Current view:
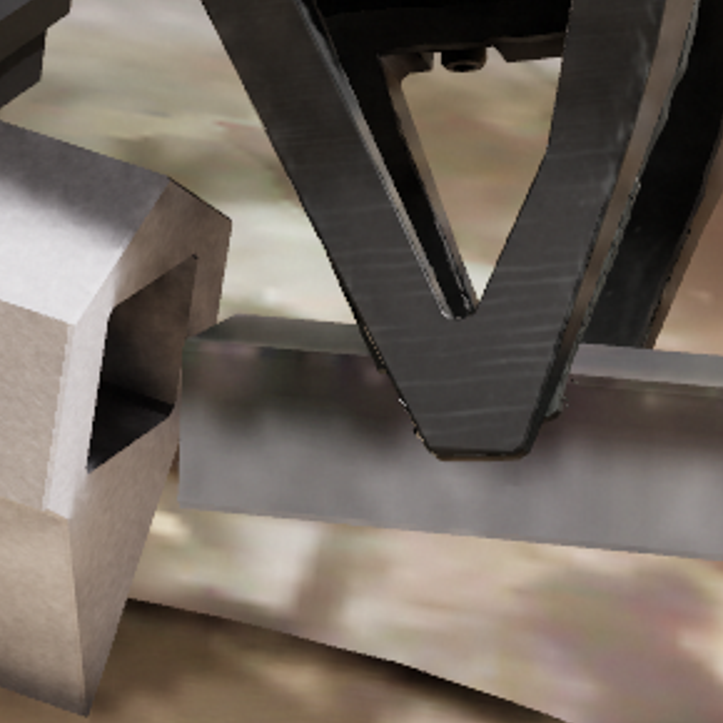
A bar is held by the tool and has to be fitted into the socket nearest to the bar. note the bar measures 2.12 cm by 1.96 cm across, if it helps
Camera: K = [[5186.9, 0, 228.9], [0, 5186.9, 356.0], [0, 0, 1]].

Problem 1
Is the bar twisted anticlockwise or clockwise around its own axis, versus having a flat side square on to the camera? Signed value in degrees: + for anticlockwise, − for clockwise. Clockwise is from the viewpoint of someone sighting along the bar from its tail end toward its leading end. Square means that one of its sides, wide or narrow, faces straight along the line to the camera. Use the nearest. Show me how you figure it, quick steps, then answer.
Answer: Across its leading end, its midline runs from [206, 492] to [211, 326]
Square to the camera, that would run from [201, 493] to [216, 325]
So it's rolled about 12° anticlockwise
=> 12
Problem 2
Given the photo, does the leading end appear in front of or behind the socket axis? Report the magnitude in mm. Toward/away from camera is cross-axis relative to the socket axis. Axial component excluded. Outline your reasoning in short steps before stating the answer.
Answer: Leading end at [209, 409], socket at [142, 363]
Gap along the axis ≈ 11.5 mm
Pushed straight in, it lands at [121, 379]
Its miss has a component of 14.2 px toward the viewer
Scale that way ≈ 3.15 px/mm
Offset = 14.2 / 3.15 = 4.5 mm
=> In front, 4.5 mm
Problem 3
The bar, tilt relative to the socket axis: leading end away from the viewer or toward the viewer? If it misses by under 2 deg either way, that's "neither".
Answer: Toward
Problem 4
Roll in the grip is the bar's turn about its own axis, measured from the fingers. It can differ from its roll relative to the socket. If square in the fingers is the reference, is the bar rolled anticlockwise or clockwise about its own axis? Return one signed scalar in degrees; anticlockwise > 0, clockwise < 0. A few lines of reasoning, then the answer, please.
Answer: Across its leading end, its midline runs from [206, 492] to [211, 326]
Square in the fingers, that would run from [196, 492] to [221, 327]
So it's rolled about 23° anticlockwise
=> 23
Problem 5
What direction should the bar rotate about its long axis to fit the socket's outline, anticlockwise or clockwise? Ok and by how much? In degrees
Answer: Anticlockwise, 10 deg
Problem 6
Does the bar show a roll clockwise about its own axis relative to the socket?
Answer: Yes
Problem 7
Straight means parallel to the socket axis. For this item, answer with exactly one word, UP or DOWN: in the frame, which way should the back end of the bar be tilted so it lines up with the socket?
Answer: DOWN
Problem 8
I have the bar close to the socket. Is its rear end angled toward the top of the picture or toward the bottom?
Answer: Top
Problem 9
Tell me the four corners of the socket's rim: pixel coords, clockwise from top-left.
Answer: [109, 309], [199, 250], [173, 413], [84, 477]
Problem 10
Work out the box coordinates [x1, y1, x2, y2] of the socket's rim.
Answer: [84, 250, 199, 477]
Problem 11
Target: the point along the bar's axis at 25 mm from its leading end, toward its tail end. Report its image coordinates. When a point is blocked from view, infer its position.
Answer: [416, 428]
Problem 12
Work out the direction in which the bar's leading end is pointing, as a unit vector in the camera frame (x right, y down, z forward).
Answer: [-0.95, -0.08, 0.30]
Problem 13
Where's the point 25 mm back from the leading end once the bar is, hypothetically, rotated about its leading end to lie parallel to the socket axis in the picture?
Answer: [402, 476]
